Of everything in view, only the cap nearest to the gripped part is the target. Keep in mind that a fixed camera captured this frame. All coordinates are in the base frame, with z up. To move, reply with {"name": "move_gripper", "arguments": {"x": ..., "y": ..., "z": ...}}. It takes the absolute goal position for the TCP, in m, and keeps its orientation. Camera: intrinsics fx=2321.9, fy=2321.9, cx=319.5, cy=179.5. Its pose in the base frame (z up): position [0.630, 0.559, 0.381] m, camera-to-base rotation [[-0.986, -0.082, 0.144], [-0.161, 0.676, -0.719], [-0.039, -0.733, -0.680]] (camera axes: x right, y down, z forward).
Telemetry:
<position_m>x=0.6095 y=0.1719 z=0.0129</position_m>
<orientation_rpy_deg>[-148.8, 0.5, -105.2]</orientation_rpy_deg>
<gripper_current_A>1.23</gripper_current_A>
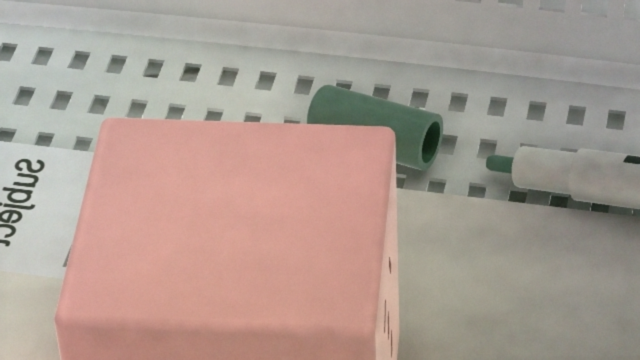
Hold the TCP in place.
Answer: {"name": "move_gripper", "arguments": {"x": 0.6095, "y": 0.1719, "z": 0.0129}}
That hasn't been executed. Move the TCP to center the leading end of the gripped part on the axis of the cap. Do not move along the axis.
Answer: {"name": "move_gripper", "arguments": {"x": 0.6113, "y": 0.1766, "z": 0.0193}}
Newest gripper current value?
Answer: 1.23 A
